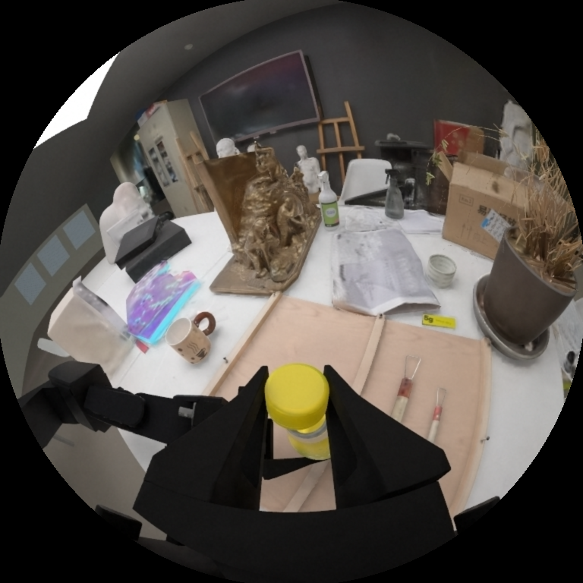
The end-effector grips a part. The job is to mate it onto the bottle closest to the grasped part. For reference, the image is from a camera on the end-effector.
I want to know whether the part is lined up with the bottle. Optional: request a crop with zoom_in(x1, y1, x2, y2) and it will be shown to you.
zoom_in(230, 340, 350, 460)
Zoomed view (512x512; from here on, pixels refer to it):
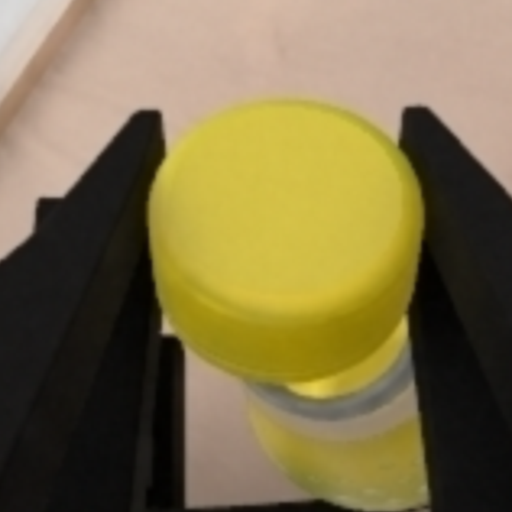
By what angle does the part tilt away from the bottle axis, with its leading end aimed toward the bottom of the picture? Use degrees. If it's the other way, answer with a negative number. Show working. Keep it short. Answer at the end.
Leading end at (284, 272)
10 mm back along its center line: (285, 232)
If it were straight, that would be at (266, 252)
The difference has a component of 20.5 px toward the top of the picture
At about 8.25 px/mm, that's 20.5 / 8.25 = 2.5 mm
Its tail end leans asin(2.5 / 10) = 14° that way, so its leading end points toward the bottom of the picture
So: 14
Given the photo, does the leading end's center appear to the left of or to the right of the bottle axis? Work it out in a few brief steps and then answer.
Leading end at (284, 272), bottle at (322, 315)
Gap along the axis ≈ 6.5 mm
Pushed straight on, it lands at (295, 283)
Its miss has a component of 26.1 px left
Scale that way ≈ 7.82 px/mm
Offset = 26.1 / 7.82 = 3.3 mm
So: Left
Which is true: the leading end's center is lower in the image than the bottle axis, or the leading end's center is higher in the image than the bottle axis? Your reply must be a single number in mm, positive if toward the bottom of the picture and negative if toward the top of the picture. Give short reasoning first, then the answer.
Leading end at (284, 272), bottle at (322, 315)
Gap along the axis ≈ 6.5 mm
Pushed straight on, it lands at (295, 283)
Its miss has a component of 34.3 px toward the top of the picture
Scale that way ≈ 7.34 px/mm
Offset = 34.3 / 7.34 = 4.7 mm
So: -4.7
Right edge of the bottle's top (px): (424, 306)
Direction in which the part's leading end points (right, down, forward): [0.01, 0.86, 0.51]
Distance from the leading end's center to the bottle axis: 5.7 mm
